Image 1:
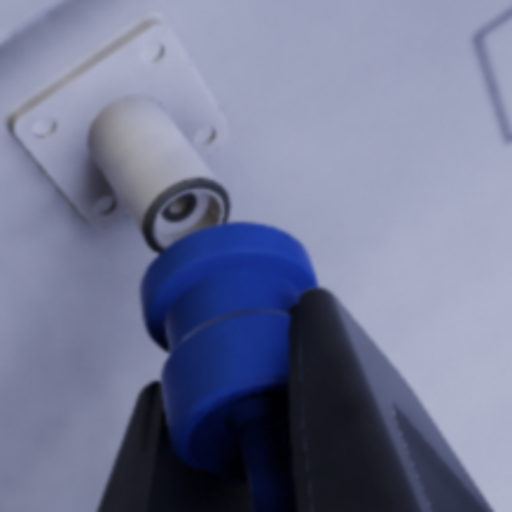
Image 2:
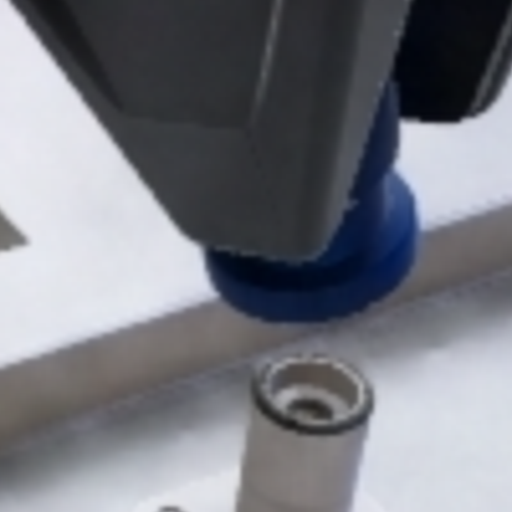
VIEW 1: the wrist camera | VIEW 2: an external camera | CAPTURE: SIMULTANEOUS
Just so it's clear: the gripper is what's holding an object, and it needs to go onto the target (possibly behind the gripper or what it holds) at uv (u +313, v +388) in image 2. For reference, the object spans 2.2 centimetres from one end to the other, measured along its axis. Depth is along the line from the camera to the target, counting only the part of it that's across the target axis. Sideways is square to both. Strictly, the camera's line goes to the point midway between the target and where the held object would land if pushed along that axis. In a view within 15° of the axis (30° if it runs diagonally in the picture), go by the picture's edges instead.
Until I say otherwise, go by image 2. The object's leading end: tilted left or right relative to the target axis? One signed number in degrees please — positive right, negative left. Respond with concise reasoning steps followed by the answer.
Leading end at (311, 252)
10 mm back along its center line: (293, 135)
If it were straight, that would be at (333, 120)
The difference has a component of 36.9 px left
At about 16.35 px/mm, that's 36.9 / 16.35 = 2.3 mm
Its back end leans asin(2.3 / 10) = 13° that way, so its leading end points right
So: 13

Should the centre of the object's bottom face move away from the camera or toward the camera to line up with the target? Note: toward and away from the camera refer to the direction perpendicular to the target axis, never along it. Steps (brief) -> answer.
Image 2: leading end at (311, 252), target at (313, 388)
Image 1: leading end at (225, 280), target at (189, 220)
Let g be the gap along the axis, d the offset away from image 2's camera, and s the offset to the right in image 2
s ≈ -1.6 mm
In image 2 it looks 8.7 mm out along the axis: 0.77 g + 0.64 d + 0.01 s = 8.7
In image 1 it looks 5.6 mm out along the axis: 0.7 g - 0.54 d + 0.46 s = 5.6
Solving: g = 10.1 mm, d = 1.4 mm
So: Toward

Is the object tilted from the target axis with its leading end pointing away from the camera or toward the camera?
Away
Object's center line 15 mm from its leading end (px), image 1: (262, 439)
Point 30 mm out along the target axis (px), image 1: (365, 475)
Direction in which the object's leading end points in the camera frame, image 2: [0.22, 0.61, 0.76]
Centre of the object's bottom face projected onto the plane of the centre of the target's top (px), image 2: (292, 371)
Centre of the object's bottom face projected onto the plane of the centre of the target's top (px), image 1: (176, 208)

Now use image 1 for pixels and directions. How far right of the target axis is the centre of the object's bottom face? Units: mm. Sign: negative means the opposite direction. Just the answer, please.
-0.3

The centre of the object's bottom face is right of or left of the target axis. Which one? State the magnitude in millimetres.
Left, 0.3 mm
